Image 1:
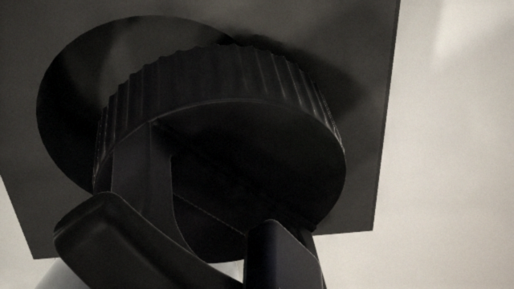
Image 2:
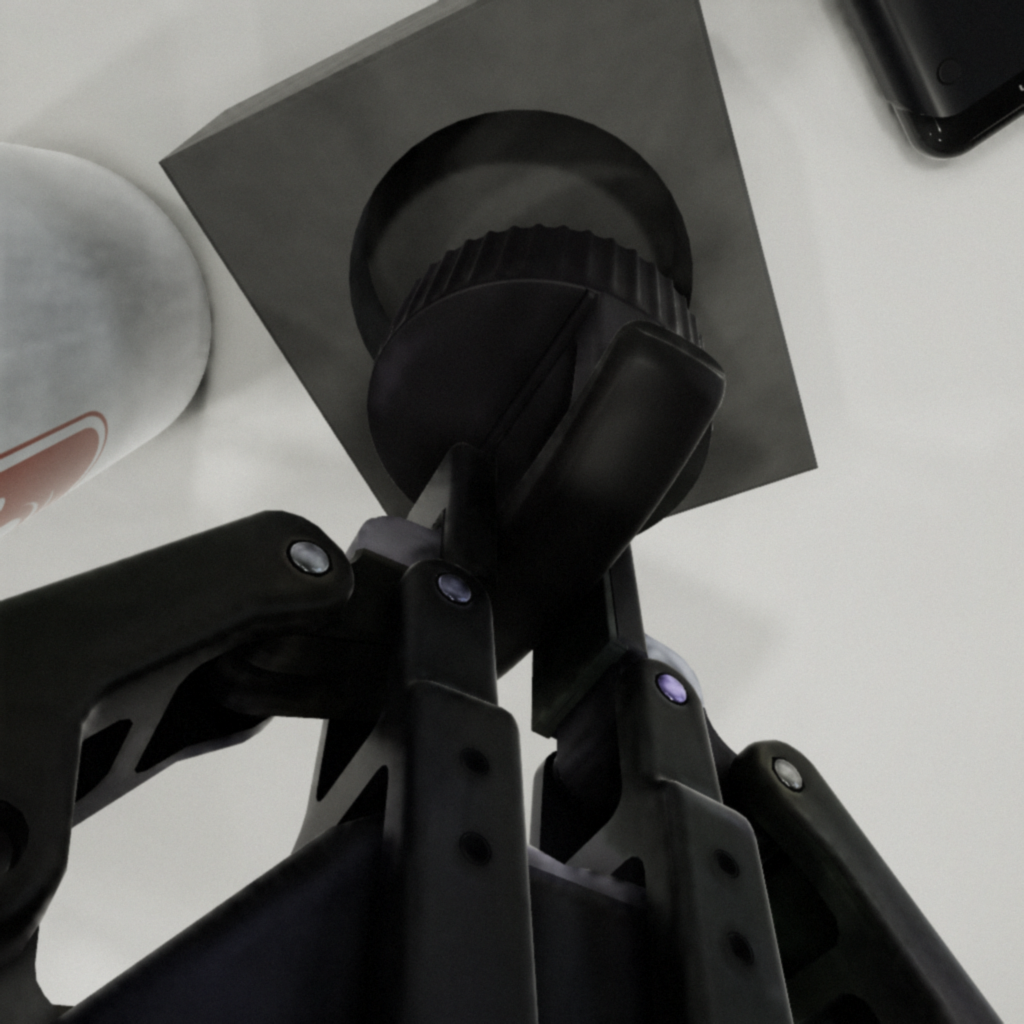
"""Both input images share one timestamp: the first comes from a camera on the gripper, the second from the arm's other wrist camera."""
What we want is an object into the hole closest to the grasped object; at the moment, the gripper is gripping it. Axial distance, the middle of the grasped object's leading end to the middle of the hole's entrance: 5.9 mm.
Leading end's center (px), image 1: [215, 136]
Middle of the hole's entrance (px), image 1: [161, 125]
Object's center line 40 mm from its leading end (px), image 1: [231, 248]
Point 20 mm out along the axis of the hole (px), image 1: [158, 168]
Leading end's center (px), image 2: [545, 372]
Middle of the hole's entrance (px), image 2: [520, 295]
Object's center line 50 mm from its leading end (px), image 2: [520, 534]
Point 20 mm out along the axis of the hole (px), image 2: [521, 335]
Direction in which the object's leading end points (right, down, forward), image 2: [0.12, -0.68, 0.72]
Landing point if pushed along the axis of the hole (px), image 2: [544, 360]
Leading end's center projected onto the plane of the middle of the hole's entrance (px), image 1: [214, 124]
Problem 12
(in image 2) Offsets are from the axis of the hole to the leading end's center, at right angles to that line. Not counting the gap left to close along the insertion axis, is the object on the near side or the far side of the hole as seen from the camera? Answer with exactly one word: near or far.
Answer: far
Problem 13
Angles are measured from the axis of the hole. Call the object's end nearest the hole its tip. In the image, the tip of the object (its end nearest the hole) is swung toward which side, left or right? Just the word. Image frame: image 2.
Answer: right
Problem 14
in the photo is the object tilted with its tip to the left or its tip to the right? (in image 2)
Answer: right
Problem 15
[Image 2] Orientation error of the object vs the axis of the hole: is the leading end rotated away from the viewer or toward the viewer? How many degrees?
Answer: Toward, 6°
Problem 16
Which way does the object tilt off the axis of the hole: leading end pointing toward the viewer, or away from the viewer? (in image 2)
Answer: Toward
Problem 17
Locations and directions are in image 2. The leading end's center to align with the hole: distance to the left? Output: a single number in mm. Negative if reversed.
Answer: +5
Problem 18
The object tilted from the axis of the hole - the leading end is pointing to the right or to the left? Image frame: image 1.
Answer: Left
